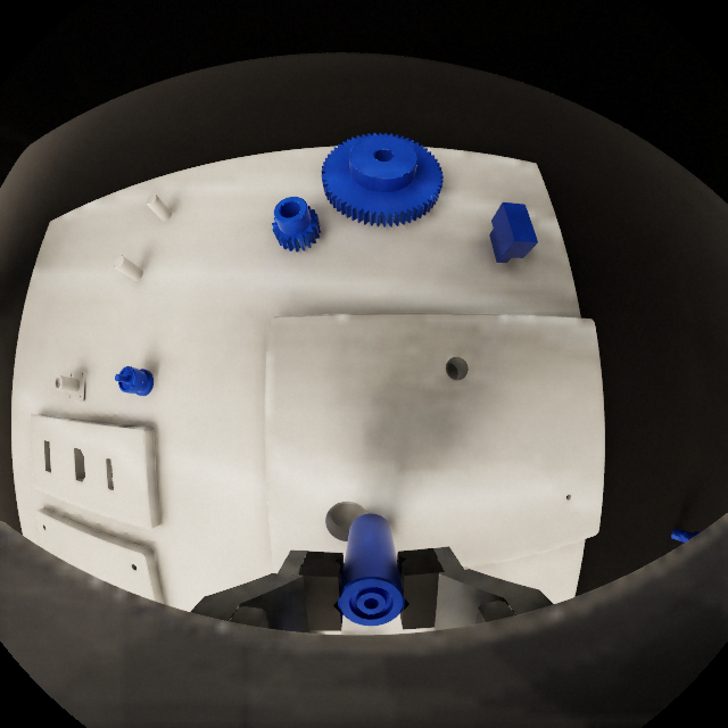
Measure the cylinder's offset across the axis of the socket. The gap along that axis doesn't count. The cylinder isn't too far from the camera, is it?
Yes, it is.

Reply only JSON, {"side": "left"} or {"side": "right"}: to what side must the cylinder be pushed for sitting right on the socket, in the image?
{"side": "left"}

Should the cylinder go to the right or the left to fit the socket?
It should go to the left.
